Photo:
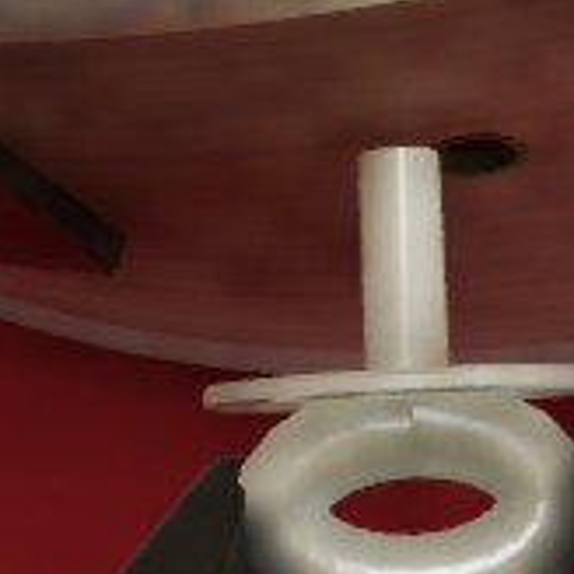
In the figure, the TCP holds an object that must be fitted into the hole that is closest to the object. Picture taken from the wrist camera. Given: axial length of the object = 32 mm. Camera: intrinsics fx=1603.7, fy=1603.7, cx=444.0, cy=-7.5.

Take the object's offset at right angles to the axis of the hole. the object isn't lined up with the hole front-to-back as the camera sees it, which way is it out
forward, toward the camera

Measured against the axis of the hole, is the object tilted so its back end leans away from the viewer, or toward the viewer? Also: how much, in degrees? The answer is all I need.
away, 12 degrees

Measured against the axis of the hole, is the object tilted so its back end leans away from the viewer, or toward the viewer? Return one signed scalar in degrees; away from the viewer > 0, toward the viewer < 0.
12

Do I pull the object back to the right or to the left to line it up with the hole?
right

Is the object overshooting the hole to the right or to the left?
left
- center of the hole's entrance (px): (475, 158)
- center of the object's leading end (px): (398, 154)
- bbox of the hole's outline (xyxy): [434, 142, 517, 174]
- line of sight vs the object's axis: 80 degrees
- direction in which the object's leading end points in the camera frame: [-0.05, -0.96, 0.27]
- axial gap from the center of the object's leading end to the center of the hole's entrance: 3 mm
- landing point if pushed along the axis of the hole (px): (396, 118)
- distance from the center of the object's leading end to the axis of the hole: 10 mm
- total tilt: 12 degrees
